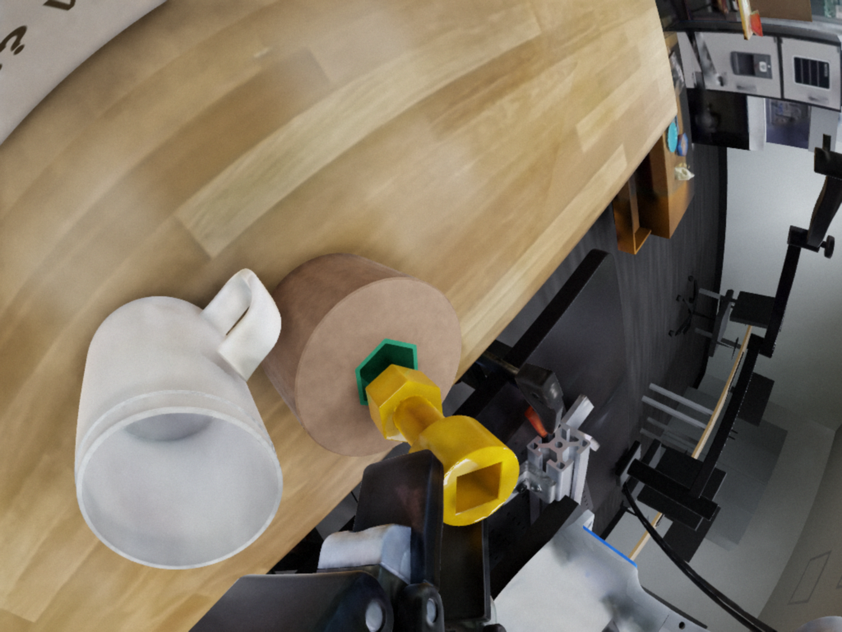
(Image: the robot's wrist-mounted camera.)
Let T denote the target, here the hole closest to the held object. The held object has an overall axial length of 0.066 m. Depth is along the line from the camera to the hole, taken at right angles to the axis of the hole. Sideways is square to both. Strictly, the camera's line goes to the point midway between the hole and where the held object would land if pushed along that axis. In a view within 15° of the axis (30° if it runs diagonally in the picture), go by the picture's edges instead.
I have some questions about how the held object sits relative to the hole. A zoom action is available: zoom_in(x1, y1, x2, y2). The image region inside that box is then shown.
zoom_in(340, 280, 590, 530)
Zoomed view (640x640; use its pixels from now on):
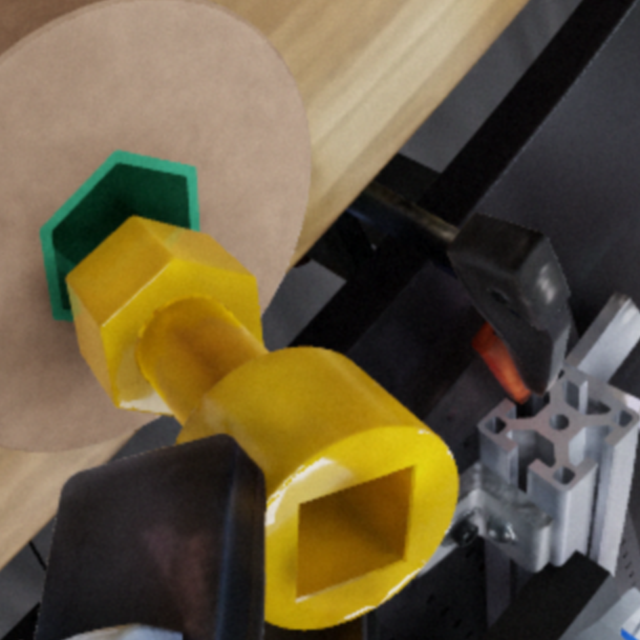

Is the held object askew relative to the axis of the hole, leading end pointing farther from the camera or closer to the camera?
farther

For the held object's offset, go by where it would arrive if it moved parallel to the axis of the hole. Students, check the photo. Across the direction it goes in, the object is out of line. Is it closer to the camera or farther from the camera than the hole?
Farther

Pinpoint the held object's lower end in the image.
[144, 293]

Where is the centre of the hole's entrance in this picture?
[125, 242]

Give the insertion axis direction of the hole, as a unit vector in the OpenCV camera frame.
[-0.61, -0.31, 0.73]

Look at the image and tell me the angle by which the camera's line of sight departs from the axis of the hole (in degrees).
43.5

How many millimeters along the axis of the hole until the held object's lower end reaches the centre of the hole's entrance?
7 mm

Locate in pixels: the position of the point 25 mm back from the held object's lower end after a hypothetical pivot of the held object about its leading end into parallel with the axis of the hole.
[240, 370]

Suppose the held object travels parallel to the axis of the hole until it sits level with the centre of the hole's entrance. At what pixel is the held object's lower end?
[121, 275]

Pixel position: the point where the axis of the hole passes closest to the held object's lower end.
[148, 260]
